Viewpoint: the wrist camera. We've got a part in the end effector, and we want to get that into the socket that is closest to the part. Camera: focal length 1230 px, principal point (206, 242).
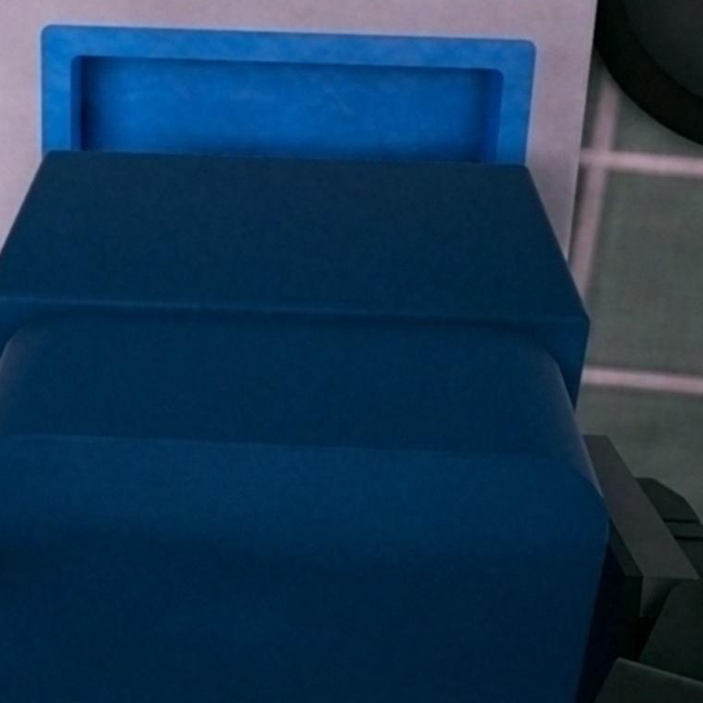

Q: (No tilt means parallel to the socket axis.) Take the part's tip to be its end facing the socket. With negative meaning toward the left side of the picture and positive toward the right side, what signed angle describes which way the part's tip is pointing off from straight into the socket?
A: +3°

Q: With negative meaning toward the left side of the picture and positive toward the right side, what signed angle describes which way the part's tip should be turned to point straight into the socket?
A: -3°

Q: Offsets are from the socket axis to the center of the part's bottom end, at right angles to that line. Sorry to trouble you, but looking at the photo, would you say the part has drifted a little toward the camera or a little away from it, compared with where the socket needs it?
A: away

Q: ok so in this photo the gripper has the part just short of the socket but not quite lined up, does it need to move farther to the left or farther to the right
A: farther to the right

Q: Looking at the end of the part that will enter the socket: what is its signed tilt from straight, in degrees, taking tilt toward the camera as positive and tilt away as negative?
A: 12°

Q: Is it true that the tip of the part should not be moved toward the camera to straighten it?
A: Yes
